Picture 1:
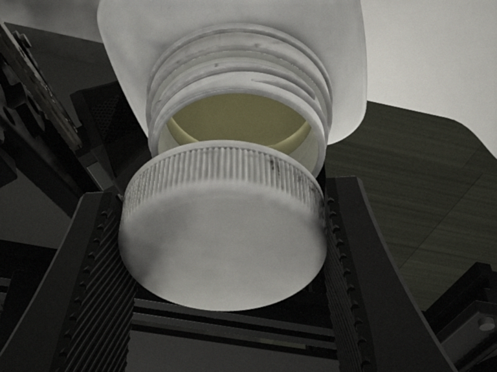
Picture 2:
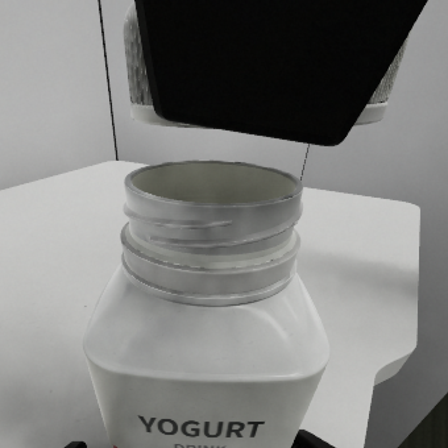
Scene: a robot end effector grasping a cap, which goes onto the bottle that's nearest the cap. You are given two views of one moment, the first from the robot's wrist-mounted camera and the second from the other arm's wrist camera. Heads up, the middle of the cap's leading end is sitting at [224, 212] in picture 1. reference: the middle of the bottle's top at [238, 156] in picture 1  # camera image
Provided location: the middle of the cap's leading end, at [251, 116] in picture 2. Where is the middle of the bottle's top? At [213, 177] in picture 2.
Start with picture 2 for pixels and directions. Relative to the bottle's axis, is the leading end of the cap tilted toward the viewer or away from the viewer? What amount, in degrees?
1° toward

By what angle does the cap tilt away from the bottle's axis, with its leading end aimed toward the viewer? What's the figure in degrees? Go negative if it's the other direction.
1

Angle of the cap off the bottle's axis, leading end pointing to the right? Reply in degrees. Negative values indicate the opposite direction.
1

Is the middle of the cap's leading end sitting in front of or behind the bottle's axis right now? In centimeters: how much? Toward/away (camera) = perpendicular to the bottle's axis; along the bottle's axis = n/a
0.3 cm in front

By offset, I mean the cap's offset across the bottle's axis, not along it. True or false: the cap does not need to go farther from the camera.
False
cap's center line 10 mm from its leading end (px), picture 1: [223, 252]
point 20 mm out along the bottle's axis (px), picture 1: [236, 235]
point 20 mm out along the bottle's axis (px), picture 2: [222, 21]
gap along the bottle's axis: 1.0 cm
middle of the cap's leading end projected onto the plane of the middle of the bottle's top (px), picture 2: [243, 183]
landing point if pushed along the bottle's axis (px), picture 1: [226, 177]

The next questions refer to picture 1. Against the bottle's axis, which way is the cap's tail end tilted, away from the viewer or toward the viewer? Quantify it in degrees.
2° toward

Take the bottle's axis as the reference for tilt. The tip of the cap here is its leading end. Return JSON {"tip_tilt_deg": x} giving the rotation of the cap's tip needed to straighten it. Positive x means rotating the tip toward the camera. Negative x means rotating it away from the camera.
{"tip_tilt_deg": 2}

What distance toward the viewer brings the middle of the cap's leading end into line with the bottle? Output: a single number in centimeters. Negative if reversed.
0.6

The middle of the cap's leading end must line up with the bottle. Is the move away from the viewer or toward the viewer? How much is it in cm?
0.6 cm toward
